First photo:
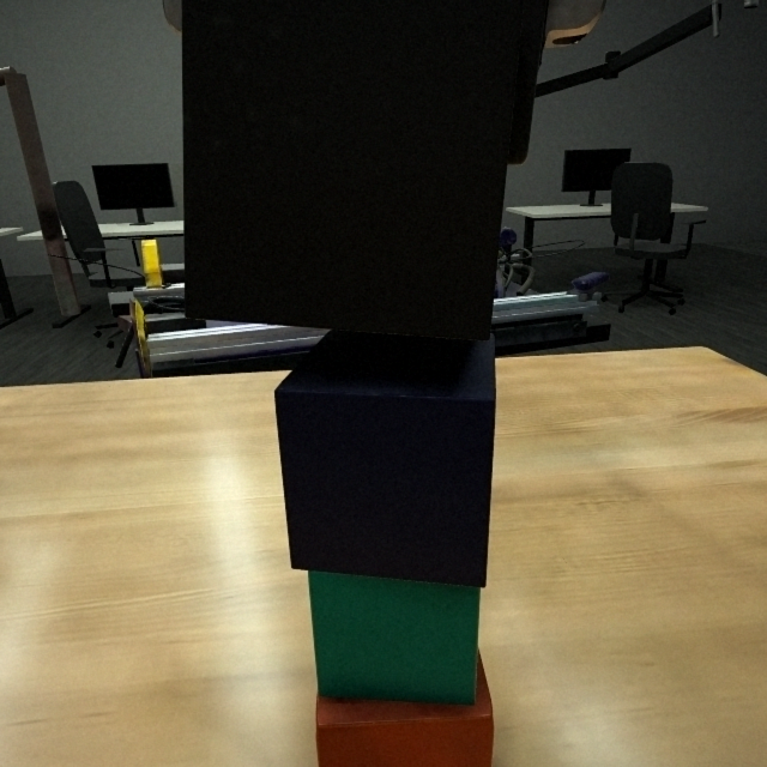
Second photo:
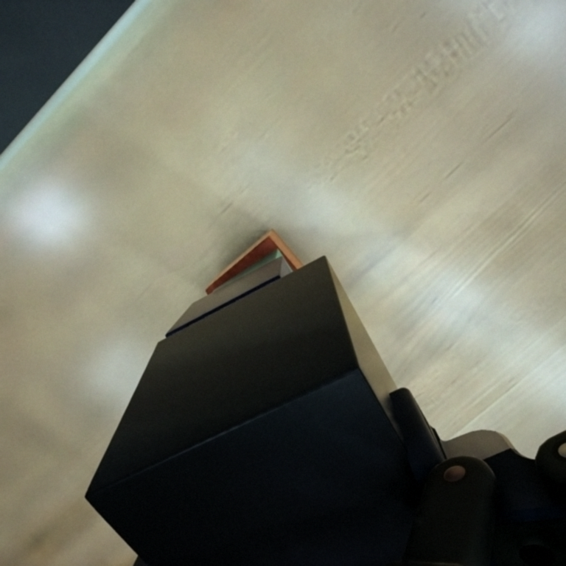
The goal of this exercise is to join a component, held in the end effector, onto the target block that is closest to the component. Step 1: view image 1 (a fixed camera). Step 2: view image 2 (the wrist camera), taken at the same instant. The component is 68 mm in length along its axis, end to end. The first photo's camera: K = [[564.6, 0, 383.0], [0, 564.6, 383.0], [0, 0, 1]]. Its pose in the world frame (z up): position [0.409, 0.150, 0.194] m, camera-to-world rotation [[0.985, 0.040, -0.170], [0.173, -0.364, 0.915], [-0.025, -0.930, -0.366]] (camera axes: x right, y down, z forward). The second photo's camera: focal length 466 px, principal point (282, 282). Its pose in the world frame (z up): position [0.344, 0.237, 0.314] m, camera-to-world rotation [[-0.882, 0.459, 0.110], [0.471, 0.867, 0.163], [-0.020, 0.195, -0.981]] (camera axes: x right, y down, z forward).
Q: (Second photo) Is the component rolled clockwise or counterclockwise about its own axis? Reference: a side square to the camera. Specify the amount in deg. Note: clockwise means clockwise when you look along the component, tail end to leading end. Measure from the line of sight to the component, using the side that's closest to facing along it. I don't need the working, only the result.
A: Counterclockwise, 27°

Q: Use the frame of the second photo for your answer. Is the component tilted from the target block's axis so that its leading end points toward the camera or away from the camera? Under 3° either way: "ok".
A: Toward

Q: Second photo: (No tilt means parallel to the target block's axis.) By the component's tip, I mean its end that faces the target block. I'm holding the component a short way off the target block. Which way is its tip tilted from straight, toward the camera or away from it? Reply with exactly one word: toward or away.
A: toward

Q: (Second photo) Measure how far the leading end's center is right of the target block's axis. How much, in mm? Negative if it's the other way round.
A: 12

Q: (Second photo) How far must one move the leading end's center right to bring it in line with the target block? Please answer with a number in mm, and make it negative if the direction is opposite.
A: -12

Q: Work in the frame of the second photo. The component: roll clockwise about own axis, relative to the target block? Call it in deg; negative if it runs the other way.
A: -1

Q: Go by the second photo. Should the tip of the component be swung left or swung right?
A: It should be swung right.

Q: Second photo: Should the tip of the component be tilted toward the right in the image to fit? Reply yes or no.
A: yes
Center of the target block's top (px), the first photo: (397, 357)
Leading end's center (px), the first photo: (361, 317)
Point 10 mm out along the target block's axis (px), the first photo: (396, 319)
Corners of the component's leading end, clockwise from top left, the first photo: (183, 318), (283, 302), (484, 316), (489, 342)
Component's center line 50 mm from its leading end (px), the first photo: (371, 114)
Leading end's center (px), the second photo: (284, 371)
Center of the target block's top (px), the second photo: (252, 361)
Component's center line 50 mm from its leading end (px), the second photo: (288, 476)
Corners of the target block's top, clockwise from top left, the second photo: (162, 334), (280, 273), (341, 387), (227, 442)
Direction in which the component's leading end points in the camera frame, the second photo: [-0.02, -0.37, 0.93]
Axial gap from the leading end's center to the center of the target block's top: 9 mm
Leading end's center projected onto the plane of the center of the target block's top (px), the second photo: (285, 363)
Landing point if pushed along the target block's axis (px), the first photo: (362, 348)
